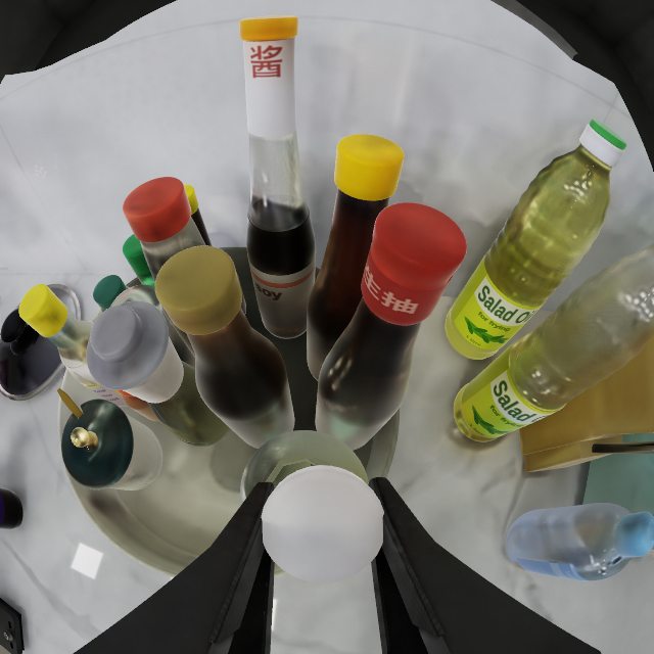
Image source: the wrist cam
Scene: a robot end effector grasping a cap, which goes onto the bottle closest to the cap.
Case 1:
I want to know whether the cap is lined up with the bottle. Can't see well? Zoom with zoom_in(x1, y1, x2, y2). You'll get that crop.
zoom_in(200, 390, 430, 620)
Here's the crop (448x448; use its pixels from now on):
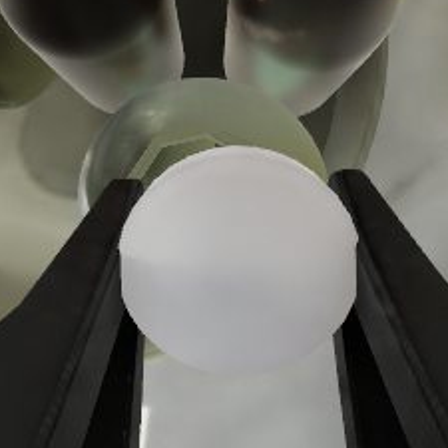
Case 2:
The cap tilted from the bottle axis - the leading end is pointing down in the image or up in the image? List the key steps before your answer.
Leading end at (238, 249)
10 mm back along its center line: (239, 269)
If it were straight, that would be at (241, 255)
The difference has a component of 14.5 px down in the image
At about 7.44 px/mm, that's 14.5 / 7.44 = 1.9 mm
Its rear end leans asin(1.9 / 10) = 11° that way, so its leading end points up in the image
So: Up
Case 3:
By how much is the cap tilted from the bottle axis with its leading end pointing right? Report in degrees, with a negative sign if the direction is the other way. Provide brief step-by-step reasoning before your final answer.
Leading end at (238, 249)
10 mm back along its center line: (239, 269)
If it were straight, that would be at (241, 255)
The difference has a component of 1.3 px left
At about 7.96 px/mm, that's 1.3 / 7.96 = 0.2 mm
Its rear end leans asin(0.2 / 10) = 1° that way, so its leading end points right
So: 1
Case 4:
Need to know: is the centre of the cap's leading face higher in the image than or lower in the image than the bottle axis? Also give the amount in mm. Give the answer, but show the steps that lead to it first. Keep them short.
Leading end at (238, 249), bottle at (196, 194)
Gap along the axis ≈ 23.0 mm
Pushed straight on, it lands at (233, 241)
Its miss has a component of 46.2 px down in the image
Scale that way ≈ 5.38 px/mm
Offset = 46.2 / 5.38 = 8.6 mm
So: Lower, 8.6 mm
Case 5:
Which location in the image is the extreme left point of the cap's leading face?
(127, 245)
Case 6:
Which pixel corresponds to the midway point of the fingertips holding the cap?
(236, 198)
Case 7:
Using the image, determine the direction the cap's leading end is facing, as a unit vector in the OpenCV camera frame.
[-0.03, 0.32, 0.95]
